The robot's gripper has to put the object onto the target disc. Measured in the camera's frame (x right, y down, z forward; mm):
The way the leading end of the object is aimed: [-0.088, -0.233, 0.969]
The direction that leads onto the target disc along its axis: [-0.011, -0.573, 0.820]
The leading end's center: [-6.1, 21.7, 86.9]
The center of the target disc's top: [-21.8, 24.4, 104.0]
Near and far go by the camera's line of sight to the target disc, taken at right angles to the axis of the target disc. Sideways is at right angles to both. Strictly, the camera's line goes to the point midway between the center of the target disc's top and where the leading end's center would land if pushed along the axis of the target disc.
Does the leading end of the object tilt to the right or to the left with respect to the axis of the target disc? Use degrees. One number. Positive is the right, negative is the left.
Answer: -1
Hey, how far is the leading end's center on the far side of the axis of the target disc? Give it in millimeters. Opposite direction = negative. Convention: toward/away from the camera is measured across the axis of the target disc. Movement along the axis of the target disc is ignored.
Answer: -14.6
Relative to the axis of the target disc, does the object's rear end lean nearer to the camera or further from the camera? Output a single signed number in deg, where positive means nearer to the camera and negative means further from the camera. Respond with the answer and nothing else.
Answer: 22
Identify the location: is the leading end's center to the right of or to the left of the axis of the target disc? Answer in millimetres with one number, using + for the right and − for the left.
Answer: 13.2
